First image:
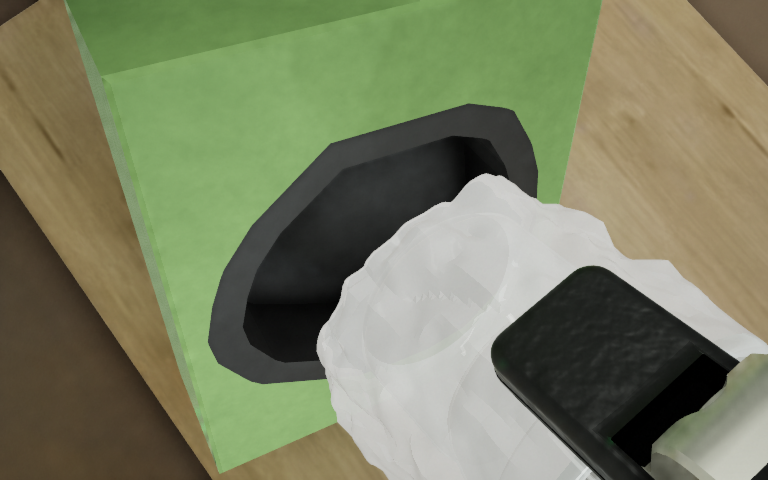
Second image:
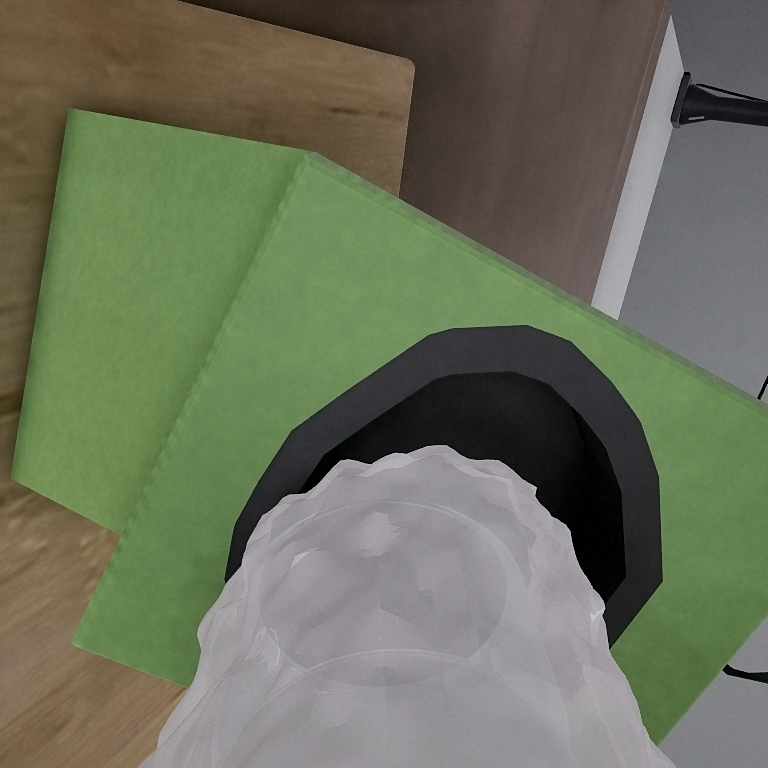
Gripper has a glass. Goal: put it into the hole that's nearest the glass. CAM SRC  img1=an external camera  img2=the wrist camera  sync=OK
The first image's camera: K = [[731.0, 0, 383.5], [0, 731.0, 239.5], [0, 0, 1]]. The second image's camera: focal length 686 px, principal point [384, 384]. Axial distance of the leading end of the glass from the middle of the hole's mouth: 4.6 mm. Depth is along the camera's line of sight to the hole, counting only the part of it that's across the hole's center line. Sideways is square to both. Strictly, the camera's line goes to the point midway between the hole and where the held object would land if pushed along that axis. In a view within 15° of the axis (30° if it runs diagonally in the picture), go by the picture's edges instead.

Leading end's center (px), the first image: [430, 288]
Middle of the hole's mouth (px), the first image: [388, 263]
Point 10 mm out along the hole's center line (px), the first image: [412, 295]
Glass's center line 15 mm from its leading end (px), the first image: [476, 332]
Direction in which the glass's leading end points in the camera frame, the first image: [-0.56, -0.52, 0.65]
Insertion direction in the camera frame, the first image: [-0.46, -0.60, 0.65]
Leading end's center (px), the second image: [399, 591]
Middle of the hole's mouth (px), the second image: [457, 554]
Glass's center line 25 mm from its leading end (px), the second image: [412, 739]
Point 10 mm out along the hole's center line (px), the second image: [467, 593]
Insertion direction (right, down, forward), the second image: [-0.04, -0.33, 0.94]
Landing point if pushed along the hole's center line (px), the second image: [397, 574]
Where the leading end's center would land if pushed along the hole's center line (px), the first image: [418, 274]

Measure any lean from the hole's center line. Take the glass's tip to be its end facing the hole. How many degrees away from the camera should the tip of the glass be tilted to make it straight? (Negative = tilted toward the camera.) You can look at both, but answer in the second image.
7°

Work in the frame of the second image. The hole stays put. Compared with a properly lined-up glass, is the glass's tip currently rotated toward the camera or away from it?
The tip is rotated 7° toward the camera.

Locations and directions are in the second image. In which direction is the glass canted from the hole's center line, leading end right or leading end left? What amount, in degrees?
Right, 1°

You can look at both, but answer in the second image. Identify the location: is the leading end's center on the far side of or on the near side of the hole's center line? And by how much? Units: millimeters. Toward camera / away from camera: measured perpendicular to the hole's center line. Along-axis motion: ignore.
Far side, 1.6 mm

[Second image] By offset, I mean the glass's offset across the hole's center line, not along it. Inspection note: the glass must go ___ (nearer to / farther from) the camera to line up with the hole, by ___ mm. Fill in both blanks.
Nearer to, 1.6 mm

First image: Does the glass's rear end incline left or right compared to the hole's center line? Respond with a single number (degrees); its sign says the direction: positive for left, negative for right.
-7

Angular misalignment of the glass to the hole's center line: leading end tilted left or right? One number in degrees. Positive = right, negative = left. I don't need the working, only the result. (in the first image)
-7
